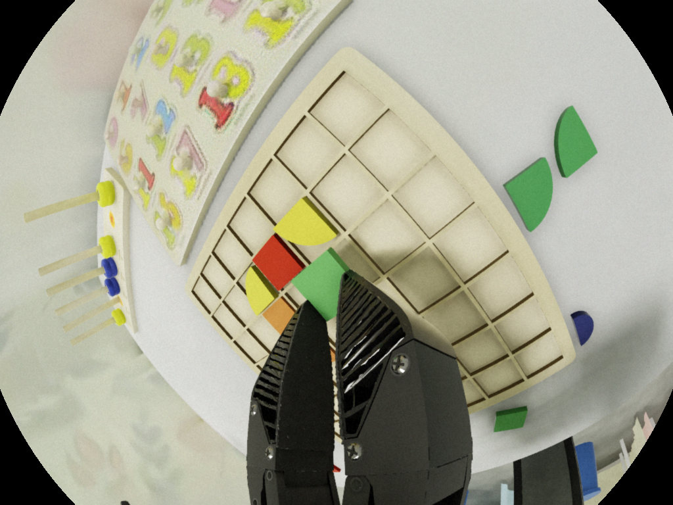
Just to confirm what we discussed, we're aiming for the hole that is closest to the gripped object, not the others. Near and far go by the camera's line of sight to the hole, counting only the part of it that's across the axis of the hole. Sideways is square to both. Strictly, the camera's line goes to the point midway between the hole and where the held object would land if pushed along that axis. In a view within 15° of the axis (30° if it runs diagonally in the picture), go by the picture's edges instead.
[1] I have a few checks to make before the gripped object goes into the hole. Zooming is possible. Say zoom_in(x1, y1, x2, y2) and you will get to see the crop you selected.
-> zoom_in(260, 190, 410, 340)
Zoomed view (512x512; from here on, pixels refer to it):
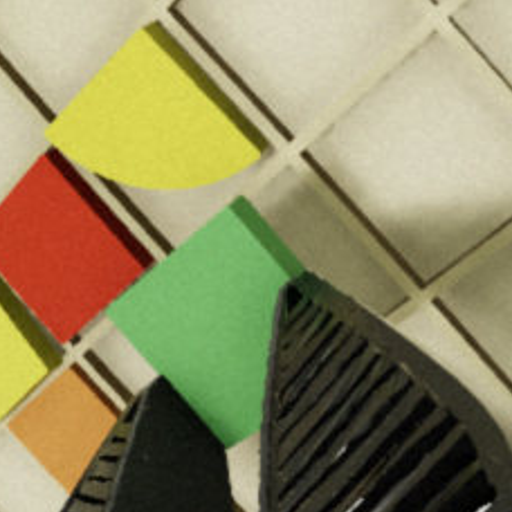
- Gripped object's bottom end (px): (239, 321)
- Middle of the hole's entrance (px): (289, 282)
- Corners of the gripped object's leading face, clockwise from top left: (119, 297), (241, 192), (372, 346), (238, 432)
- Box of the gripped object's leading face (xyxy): [119, 192, 372, 432]
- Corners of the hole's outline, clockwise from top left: (175, 266), (289, 161), (412, 299), (288, 388)
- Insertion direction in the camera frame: [0.35, -0.34, 0.87]
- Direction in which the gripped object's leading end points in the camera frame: [0.34, -0.33, 0.88]
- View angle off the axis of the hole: 31 degrees
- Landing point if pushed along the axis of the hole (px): (287, 264)

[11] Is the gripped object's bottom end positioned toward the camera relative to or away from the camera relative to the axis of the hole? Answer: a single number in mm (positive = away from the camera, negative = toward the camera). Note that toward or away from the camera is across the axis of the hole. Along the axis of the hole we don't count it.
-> -2

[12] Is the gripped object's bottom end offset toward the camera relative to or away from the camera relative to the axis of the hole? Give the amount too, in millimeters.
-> 2 mm toward

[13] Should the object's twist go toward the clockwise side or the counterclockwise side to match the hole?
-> counterclockwise

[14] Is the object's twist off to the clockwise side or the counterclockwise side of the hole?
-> clockwise

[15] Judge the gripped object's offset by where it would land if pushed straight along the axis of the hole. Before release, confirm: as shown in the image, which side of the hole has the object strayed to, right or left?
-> Left
